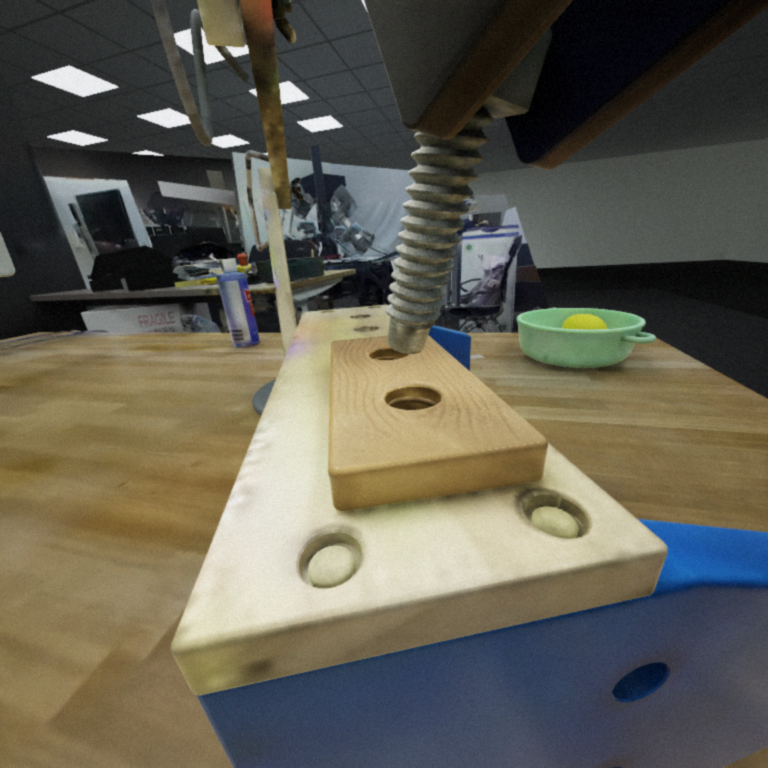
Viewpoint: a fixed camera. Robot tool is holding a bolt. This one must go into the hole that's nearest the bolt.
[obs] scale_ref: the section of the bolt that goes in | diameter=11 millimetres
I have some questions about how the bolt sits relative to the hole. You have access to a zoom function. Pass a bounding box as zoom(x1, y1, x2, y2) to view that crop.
zoom(220, 140, 600, 520)
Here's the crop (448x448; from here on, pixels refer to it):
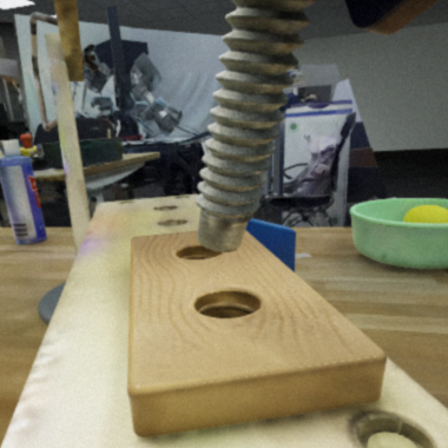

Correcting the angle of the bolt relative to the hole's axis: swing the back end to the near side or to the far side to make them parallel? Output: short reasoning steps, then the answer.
If it were straight, the bolt would be seen about 74° from end-on
It's seen about 62° from end-on
Its back end leans 74 - 62 = 12° to the near side, so its lower end points to the far side
Answer: Far side

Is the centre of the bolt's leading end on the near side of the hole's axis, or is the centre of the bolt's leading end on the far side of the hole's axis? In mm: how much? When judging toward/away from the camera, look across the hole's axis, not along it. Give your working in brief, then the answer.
Lower end at [218, 242], hole at [227, 302]
Gap along the axis ≈ 13.2 mm
Pushed straight in, it lands at [220, 305]
Its miss has a component of 2.6 px to the near side
Scale that way ≈ 2.08 px/mm
Offset = 2.6 / 2.08 = 1.2 mm
Answer: Near side, 1.2 mm

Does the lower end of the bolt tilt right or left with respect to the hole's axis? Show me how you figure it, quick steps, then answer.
Lower end at [218, 242]
30 mm back along its center line: [257, 62]
If it were straight, that would be at [211, 61]
The difference has a component of 45.1 px right
At about 6.62 px/mm, that's 45.1 / 6.62 = 6.8 mm
Its back end leans asin(6.8 / 30) = 13° that way, so its lower end points left
Answer: Left
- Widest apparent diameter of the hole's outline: 66 px
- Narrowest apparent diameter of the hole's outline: 28 px
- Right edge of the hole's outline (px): [260, 301]
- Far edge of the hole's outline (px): [226, 289]
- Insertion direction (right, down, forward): [0.06, 0.92, 0.38]
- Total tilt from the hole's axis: 18 degrees
